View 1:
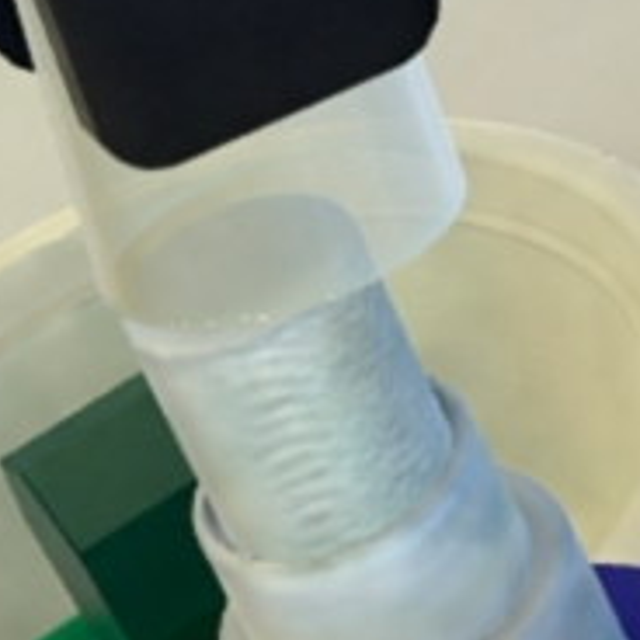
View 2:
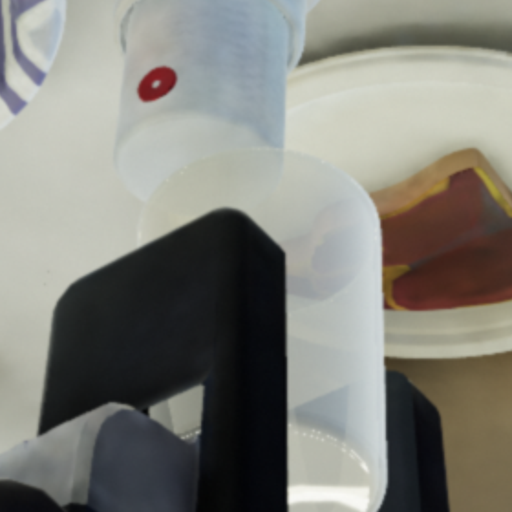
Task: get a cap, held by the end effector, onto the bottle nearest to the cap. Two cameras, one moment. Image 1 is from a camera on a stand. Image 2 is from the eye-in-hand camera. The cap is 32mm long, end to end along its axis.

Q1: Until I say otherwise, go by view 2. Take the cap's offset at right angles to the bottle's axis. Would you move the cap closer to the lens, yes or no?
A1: Yes

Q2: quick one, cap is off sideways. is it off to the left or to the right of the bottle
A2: to the right

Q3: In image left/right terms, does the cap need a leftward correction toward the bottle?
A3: Yes

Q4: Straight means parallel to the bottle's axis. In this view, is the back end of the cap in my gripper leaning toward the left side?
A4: No

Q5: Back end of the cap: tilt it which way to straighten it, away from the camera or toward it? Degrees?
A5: Away from the camera, 10°

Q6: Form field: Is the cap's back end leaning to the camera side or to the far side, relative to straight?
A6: The back end leans 10° to the camera side.

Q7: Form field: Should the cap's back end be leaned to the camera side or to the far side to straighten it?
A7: The back end should be leaned 10° to the far side.
